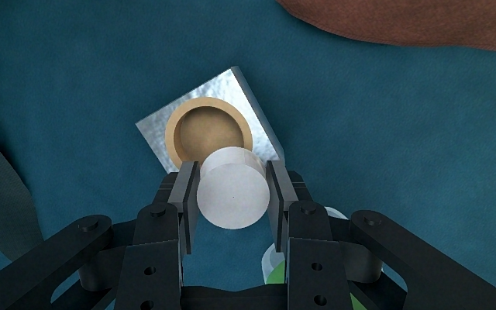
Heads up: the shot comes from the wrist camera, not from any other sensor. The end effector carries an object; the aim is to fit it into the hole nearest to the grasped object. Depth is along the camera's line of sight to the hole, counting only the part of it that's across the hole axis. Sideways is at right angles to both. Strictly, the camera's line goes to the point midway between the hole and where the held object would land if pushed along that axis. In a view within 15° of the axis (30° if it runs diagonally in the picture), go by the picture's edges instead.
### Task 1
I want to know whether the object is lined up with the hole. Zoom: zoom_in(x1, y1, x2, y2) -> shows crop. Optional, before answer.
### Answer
zoom_in(140, 60, 360, 280)
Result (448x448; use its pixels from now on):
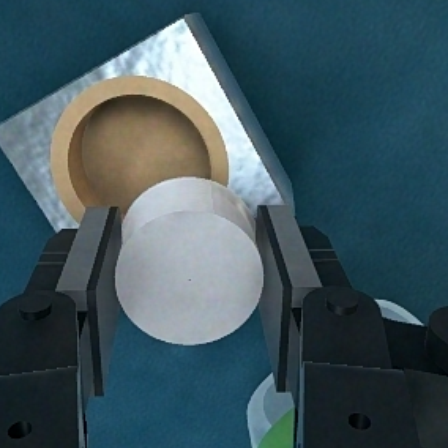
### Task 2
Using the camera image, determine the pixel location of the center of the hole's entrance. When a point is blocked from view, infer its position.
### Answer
(138, 168)
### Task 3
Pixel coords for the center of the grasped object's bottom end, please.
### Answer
(189, 244)
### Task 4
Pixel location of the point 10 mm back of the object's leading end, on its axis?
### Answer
(189, 262)
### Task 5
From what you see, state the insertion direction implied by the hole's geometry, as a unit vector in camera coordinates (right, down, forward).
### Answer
[0.08, -0.30, 0.95]
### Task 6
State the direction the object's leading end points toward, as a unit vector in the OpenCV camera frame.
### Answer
[-0.04, -0.31, 0.95]
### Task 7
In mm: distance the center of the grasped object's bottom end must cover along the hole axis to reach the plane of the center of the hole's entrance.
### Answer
2.9 mm
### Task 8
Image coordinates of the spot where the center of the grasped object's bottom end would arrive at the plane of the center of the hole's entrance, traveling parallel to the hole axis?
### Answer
(191, 240)
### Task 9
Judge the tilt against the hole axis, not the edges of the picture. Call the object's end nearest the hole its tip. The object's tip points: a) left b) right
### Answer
a
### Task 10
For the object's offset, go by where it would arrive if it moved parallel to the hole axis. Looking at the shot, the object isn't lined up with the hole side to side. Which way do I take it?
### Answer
Left
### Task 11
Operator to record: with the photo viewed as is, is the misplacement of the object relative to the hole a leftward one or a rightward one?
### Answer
Rightward
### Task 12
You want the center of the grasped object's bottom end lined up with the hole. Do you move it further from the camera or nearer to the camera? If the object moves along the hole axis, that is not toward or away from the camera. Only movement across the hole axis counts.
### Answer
Nearer
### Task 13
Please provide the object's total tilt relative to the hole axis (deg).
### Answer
7°
